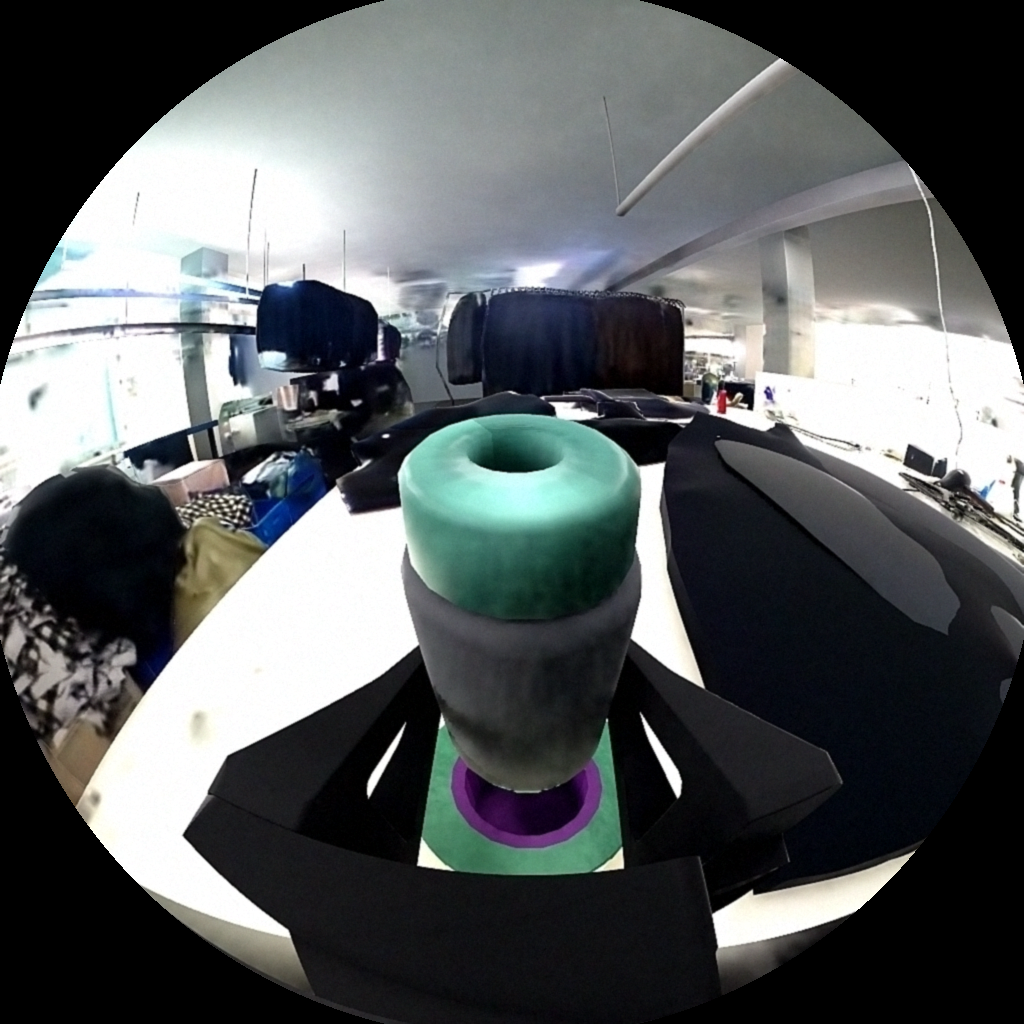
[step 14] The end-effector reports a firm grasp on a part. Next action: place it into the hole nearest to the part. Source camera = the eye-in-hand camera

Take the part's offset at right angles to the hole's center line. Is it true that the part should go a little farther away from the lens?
No

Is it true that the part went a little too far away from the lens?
Yes

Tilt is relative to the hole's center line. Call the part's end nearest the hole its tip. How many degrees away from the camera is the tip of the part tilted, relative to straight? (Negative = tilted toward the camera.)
11°

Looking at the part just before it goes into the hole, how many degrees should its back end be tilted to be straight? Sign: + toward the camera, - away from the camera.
-11°

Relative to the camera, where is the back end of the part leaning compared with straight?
Toward the camera
